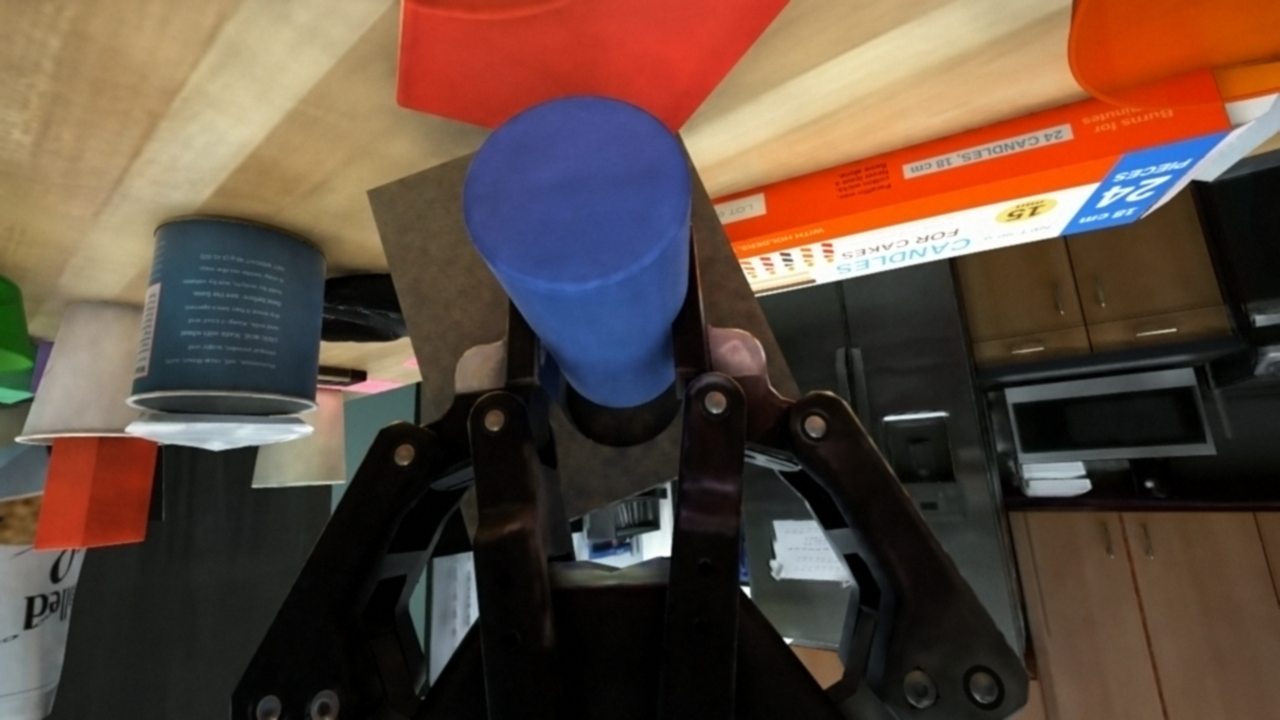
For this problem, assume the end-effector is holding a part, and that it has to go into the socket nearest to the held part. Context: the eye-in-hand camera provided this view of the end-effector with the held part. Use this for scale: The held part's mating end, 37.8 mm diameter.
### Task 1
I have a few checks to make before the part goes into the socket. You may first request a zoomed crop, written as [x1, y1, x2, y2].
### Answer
[410, 140, 840, 570]
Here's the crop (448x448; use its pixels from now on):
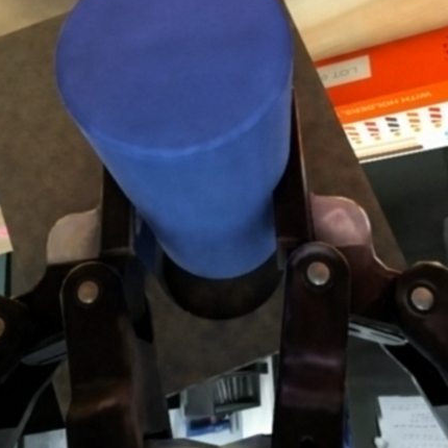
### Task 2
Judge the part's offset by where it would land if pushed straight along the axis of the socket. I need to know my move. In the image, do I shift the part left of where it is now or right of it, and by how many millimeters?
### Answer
Left of it, 1 mm
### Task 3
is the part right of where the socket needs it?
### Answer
yes
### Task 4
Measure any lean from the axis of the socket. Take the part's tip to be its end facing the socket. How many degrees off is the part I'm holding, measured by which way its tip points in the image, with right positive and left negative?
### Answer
1.7°
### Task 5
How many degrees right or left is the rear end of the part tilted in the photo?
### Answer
1.7° left.
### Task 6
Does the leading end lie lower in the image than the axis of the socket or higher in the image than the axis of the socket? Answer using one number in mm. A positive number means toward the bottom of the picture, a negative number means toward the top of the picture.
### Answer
-9
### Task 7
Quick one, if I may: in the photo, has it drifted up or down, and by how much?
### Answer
Up, 9 mm
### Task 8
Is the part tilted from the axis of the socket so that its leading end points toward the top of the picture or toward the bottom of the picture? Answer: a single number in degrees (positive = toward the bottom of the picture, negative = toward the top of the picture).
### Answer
6.1
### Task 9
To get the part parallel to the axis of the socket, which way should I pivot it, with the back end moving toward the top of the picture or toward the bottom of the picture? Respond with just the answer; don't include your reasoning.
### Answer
Down
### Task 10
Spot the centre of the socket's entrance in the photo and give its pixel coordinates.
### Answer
(219, 251)
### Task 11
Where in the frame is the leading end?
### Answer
(220, 215)
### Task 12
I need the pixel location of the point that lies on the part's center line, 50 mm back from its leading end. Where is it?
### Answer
(196, 129)
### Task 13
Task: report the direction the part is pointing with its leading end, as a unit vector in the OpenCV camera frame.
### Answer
[0.07, 0.32, 0.95]
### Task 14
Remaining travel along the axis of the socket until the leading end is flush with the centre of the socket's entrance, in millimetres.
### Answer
Hard to tell when looking along the axis: about 0 to 15 mm. A look from the side would help.
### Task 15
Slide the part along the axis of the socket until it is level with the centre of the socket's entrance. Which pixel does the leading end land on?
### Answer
(222, 221)
